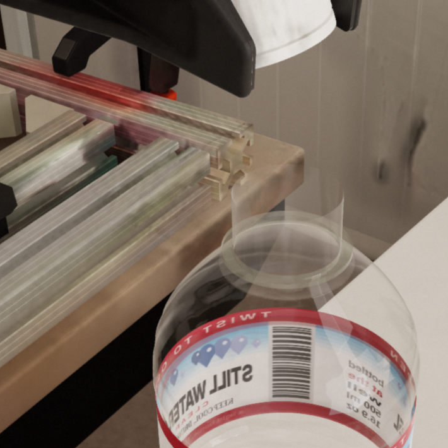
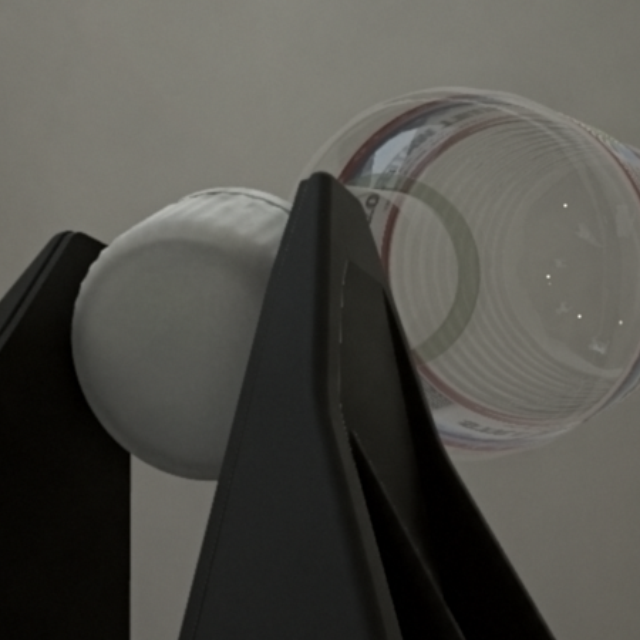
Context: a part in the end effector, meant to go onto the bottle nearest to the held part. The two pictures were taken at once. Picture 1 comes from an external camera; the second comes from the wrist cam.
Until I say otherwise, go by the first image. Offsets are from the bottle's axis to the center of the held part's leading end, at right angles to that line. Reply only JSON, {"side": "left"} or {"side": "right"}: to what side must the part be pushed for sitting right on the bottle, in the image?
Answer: {"side": "right"}

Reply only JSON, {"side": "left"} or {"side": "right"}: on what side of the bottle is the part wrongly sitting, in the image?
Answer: {"side": "left"}

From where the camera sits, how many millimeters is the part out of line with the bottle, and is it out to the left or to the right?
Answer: 4.0 mm, to the left

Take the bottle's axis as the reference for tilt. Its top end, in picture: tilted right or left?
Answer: left

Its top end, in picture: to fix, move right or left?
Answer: right

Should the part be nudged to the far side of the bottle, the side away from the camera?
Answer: No

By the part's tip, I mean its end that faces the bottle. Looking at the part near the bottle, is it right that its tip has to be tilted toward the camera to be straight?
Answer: No

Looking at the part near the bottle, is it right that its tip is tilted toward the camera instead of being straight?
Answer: Yes
